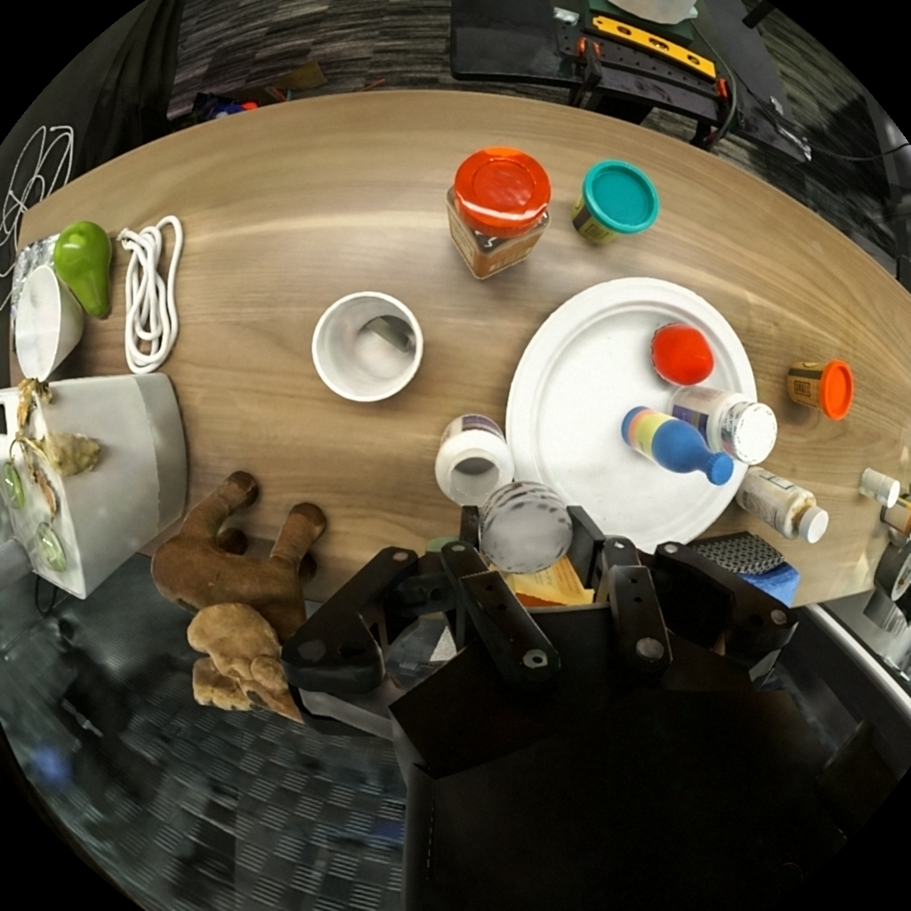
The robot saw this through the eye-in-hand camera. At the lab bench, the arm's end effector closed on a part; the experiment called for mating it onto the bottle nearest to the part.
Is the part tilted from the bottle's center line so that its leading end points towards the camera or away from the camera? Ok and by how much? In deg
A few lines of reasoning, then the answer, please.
Leading end at x=521, y=517
10 mm back along its center line: x=524, y=529
If it were straight, that would be at x=525, y=527
The difference has a component of 2.1 px away from the camera
At about 2.08 px/mm, that's 2.1 / 2.08 = 1.0 mm
Its rear end leans asin(1.0 / 10) = 6° that way, so its leading end points towards the camera
So: 6° towards
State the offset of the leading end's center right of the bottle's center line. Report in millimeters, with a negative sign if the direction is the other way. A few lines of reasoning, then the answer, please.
Leading end at x=521, y=517, bottle at x=475, y=482
Gap along the axis ≈ 35.7 mm
Pushed straight on, it lands at x=512, y=489
Its miss has a component of 34.9 px right
Scale that way ≈ 1.89 px/mm
Offset = 34.9 / 1.89 = 18.5 mm
So: 18.5
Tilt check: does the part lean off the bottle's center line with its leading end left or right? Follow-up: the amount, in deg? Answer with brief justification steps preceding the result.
Leading end at x=521, y=517
10 mm back along its center line: x=524, y=529
If it were straight, that would be at x=525, y=527
The difference has a component of 0.6 px left
At about 2.36 px/mm, that's 0.6 / 2.36 = 0.3 mm
Its rear end leans asin(0.3 / 10) = 2° that way, so its leading end points right
So: 2° right
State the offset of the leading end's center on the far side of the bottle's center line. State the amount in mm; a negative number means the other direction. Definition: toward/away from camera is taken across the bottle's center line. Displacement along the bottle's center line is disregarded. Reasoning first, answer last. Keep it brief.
Leading end at x=521, y=517, bottle at x=475, y=482
Gap along the axis ≈ 35.7 mm
Pushed straight on, it lands at x=512, y=489
Its miss has a component of 13.9 px away from the camera
Scale that way ≈ 1.76 px/mm
Offset = 13.9 / 1.76 = 7.9 mm
So: 7.9
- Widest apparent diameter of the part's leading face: 86 px
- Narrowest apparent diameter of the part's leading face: 72 px
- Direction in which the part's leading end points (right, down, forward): [0.03, -0.37, 0.93]
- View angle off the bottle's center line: 20°
